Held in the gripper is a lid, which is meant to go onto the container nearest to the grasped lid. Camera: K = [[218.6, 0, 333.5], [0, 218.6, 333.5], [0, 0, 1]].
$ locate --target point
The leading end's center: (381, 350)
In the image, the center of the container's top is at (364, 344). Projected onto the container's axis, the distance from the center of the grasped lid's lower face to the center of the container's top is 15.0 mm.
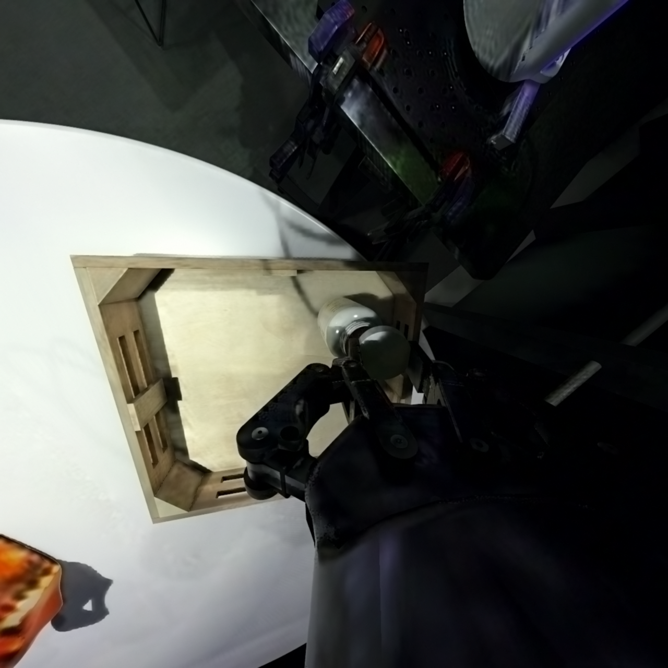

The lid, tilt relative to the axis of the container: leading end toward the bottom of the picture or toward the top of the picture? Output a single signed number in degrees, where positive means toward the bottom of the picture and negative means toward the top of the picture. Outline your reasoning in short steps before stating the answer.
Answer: Leading end at (381, 350)
10 mm back along its center line: (383, 356)
If it were straight, that would be at (386, 354)
The difference has a component of 1.2 px toward the bottom of the picture
At about 1.29 px/mm, that's 1.2 / 1.29 = 0.9 mm
Its tail end leans asin(0.9 / 10) = 5° that way, so its leading end points toward the top of the picture
So: -5
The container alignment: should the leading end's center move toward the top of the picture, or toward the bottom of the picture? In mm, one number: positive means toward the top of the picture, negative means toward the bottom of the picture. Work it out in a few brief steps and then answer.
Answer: Leading end at (381, 350), container at (364, 344)
Gap along the axis ≈ 15.0 mm
Pushed straight on, it lands at (373, 343)
Its miss has a component of 0.2 px toward the top of the picture
Scale that way ≈ 1.14 px/mm
Offset = 0.2 / 1.14 = 0.2 mm
So: -0.2
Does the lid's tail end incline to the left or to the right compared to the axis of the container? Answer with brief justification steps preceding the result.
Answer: Leading end at (381, 350)
10 mm back along its center line: (383, 356)
If it were straight, that would be at (386, 354)
The difference has a component of 3.0 px to the left
At about 1.3 px/mm, that's 3.0 / 1.3 = 2.3 mm
Its tail end leans asin(2.3 / 10) = 13° that way, so its leading end points to the right
So: left
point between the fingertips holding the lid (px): (380, 351)
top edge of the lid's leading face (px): (383, 325)
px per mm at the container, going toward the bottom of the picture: 1.1
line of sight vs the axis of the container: 28°
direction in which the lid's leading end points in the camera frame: [0.03, -0.37, 0.93]
